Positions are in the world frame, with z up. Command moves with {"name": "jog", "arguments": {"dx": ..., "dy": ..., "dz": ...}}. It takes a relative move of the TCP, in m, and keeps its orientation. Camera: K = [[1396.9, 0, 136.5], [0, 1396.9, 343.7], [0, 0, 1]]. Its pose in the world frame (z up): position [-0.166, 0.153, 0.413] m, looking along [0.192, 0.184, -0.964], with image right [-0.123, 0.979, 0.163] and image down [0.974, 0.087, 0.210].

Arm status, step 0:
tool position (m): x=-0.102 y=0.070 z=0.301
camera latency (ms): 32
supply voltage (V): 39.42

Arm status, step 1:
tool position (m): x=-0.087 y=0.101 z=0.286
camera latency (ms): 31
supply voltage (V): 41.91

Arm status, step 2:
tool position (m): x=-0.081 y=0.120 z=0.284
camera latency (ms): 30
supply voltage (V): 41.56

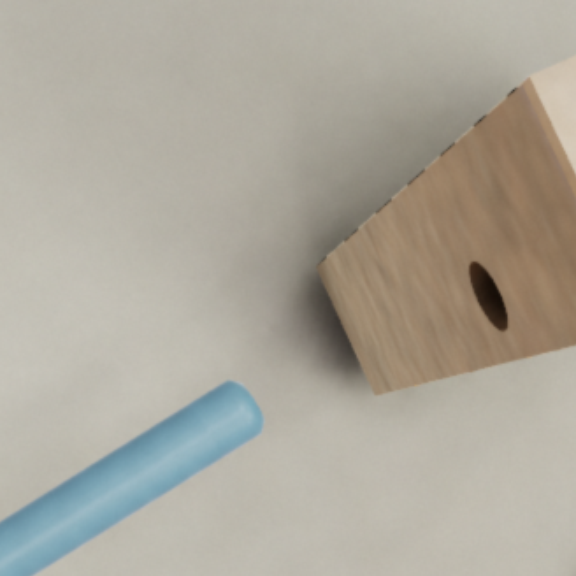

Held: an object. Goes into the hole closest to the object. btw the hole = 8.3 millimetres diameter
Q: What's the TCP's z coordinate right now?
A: 0.284 m

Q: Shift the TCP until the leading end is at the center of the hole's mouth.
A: {"name": "jog", "arguments": {"dx": -0.012, "dy": 0.027, "dz": -0.006}}
